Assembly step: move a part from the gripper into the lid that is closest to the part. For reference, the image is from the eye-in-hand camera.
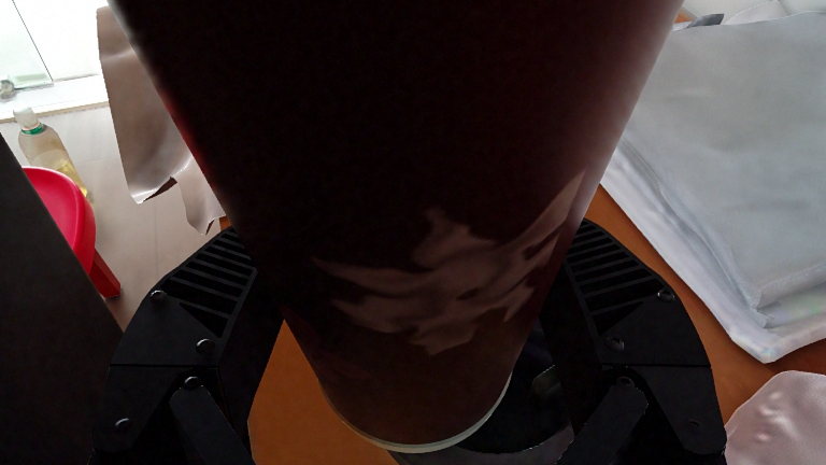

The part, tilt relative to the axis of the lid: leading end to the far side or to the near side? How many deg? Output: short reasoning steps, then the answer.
If it were straight, the part would be seen about 32° from end-on
It's seen about 24° from end-on
Its top leans 32 - 24 = 8° to the near side, so its leading end points to the far side
So: Far side, 8°

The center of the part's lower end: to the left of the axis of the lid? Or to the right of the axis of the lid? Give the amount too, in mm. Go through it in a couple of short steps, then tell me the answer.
Leading end at (414, 359), lid at (488, 357)
Gap along the axis ≈ 7.3 mm
Pushed straight in, it lands at (414, 370)
Its miss has a component of 72.8 px left
Scale that way ≈ 2.8 px/mm
Offset = 72.8 / 2.8 = 26.0 mm
So: Left, 26.0 mm

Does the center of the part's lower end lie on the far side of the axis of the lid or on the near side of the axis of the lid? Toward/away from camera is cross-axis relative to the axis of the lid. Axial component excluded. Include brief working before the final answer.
Leading end at (414, 359), lid at (488, 357)
Gap along the axis ≈ 7.3 mm
Pushed straight in, it lands at (414, 370)
Its miss has a component of 20.1 px to the near side
Scale that way ≈ 2.44 px/mm
Offset = 20.1 / 2.44 = 8.2 mm
So: Near side

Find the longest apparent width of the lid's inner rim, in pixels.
199 px

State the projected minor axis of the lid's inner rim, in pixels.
169 px

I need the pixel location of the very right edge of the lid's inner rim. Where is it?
(588, 367)

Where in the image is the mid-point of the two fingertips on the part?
(412, 221)

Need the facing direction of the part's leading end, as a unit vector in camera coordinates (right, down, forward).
[0.02, 0.58, 0.81]

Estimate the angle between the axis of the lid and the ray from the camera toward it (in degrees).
32°

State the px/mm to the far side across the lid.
2.4

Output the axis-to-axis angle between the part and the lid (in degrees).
8°
